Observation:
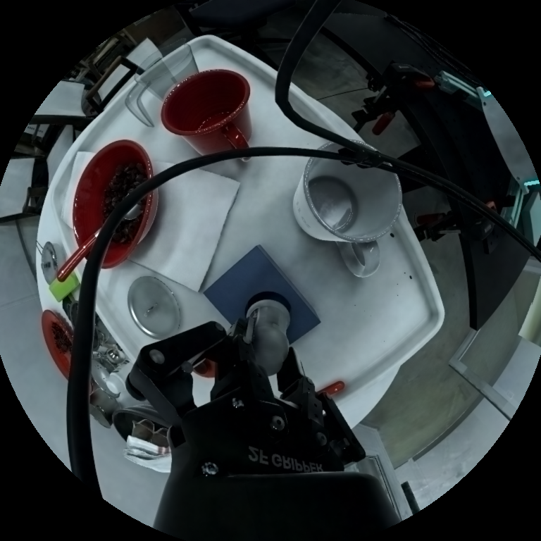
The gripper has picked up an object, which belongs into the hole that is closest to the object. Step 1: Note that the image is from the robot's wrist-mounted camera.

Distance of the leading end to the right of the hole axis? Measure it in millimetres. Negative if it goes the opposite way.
0

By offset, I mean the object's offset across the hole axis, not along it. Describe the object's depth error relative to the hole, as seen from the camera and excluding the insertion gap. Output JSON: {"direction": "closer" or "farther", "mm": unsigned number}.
{"direction": "farther", "mm": 4}

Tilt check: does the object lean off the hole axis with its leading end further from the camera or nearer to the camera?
Nearer

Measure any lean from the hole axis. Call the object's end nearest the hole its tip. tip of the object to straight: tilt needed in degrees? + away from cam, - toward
+6°

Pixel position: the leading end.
[268, 318]

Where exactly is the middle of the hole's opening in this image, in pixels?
[268, 314]

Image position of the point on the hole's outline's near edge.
[271, 291]

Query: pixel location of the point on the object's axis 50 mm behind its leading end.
[264, 349]

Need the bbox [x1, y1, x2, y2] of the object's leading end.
[246, 299, 289, 336]

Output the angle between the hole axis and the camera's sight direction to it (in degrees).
22°

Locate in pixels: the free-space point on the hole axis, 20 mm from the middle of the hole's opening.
[267, 322]

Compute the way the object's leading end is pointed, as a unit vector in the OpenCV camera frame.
[0.04, -0.27, 0.96]

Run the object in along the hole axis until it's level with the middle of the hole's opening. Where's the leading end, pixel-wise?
[268, 317]

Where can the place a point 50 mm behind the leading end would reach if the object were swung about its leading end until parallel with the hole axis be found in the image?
[265, 343]
